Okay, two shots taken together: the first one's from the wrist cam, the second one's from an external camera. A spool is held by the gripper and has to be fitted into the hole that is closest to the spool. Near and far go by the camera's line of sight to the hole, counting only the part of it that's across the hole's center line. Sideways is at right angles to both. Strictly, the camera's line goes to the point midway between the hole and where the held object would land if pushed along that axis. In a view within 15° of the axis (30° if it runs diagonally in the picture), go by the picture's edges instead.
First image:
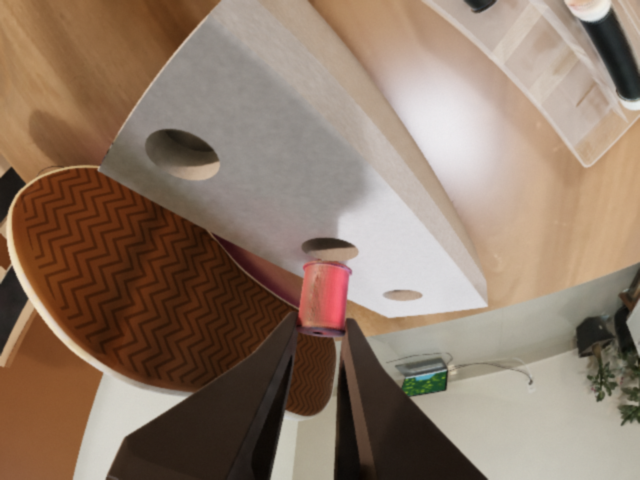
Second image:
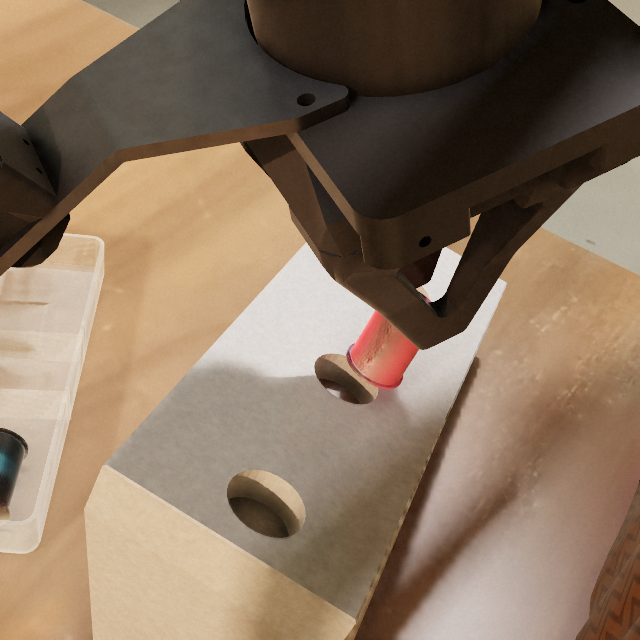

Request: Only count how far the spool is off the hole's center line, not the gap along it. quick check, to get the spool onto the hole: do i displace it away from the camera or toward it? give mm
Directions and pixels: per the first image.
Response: toward the camera, 7.5 mm
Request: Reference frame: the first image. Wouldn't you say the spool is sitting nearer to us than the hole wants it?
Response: No
